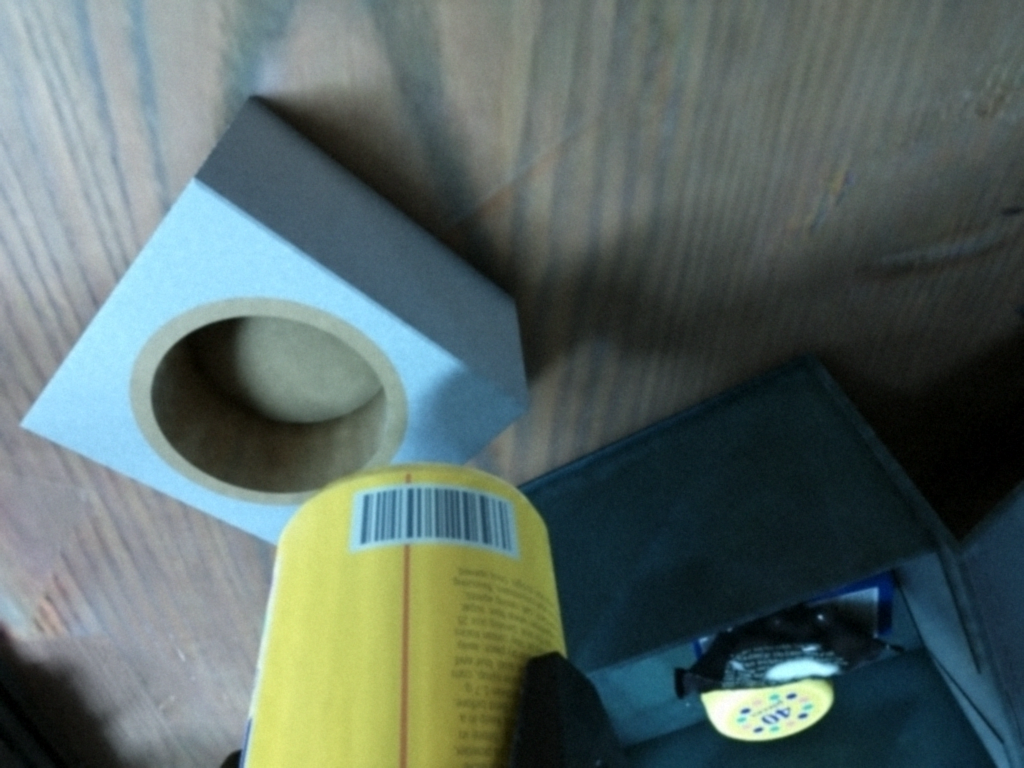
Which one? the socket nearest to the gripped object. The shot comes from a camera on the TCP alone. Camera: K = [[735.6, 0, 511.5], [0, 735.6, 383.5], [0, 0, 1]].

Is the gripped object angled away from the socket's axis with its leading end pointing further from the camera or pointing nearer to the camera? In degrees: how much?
8° nearer
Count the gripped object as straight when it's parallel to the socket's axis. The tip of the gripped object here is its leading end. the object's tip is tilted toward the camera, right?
yes
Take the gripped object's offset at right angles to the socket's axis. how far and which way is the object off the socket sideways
33.1 mm right
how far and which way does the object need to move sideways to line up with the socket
33.1 mm left
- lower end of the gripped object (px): [415, 531]
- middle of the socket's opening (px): [272, 413]
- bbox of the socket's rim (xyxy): [150, 315, 388, 493]
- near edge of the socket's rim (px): [281, 316]
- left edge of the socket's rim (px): [147, 394]
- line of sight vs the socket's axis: 42°
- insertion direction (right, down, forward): [-0.07, -0.61, 0.79]
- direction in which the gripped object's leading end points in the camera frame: [-0.08, -0.72, 0.69]
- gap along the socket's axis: 35.3 mm
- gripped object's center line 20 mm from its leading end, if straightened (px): [411, 619]
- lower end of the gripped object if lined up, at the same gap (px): [238, 531]
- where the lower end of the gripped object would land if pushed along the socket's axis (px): [420, 414]
